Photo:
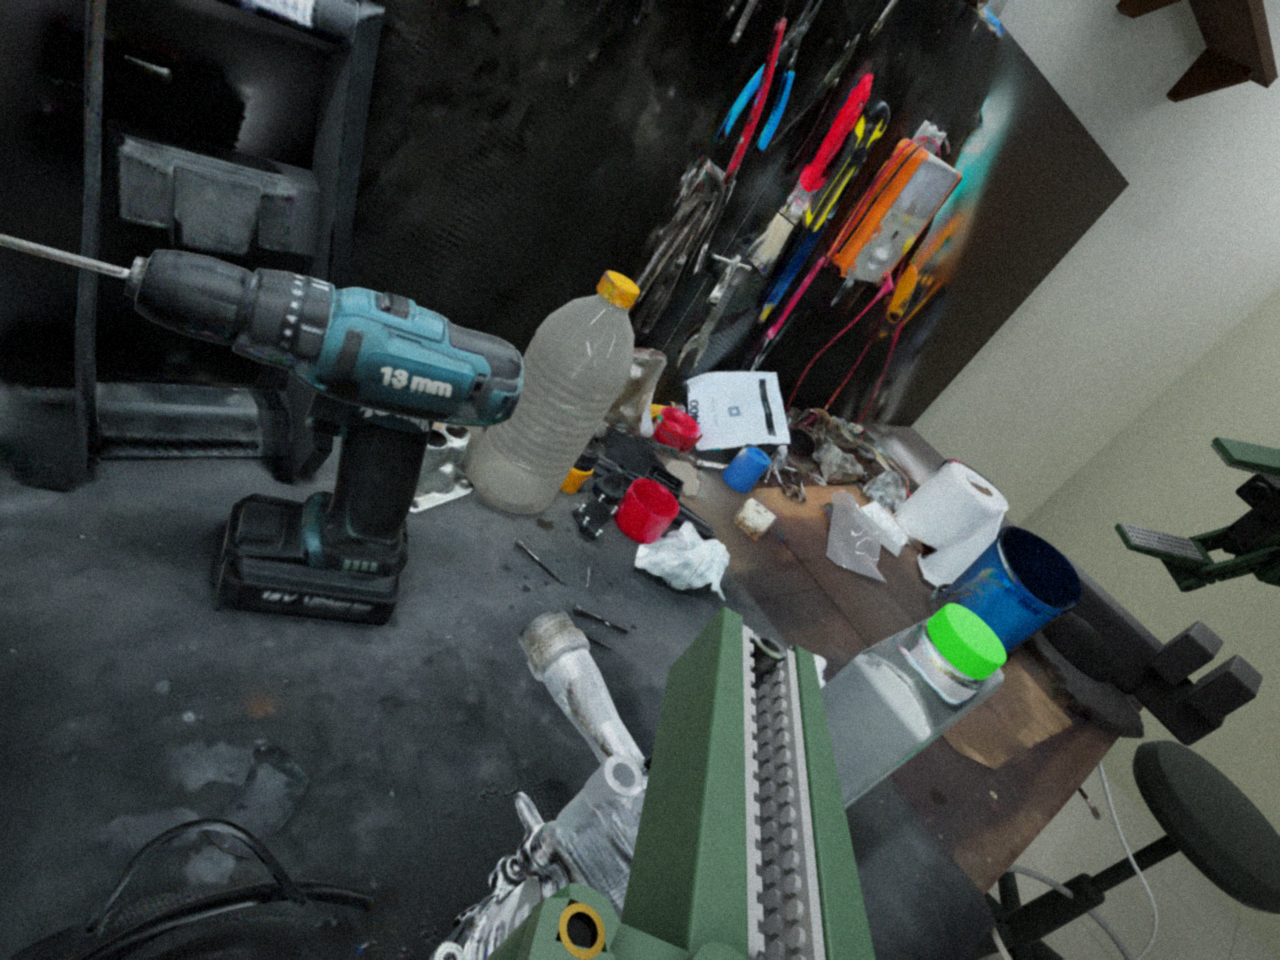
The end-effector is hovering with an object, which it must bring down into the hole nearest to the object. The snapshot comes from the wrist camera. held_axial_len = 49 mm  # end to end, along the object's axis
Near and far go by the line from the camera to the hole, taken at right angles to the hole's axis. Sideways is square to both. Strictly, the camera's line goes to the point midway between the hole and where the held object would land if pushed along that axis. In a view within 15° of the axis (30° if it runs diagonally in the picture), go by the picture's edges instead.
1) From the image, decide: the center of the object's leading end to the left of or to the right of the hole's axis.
Right

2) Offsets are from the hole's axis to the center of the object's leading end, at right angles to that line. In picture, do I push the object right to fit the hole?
No

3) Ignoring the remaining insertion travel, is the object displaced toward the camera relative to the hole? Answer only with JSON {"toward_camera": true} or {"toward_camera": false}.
{"toward_camera": true}

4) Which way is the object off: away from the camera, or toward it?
toward

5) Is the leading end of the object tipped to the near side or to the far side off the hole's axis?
Near side

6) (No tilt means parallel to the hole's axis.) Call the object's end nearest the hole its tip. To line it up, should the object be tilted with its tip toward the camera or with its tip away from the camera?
Tilt it 2° with its tip away from the camera.
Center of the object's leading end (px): (652, 769)
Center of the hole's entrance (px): (624, 774)
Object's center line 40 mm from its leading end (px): (746, 671)
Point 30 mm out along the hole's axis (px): (685, 709)
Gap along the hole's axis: 12 mm
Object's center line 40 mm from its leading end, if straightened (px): (744, 673)
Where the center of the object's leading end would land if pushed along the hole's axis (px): (628, 794)
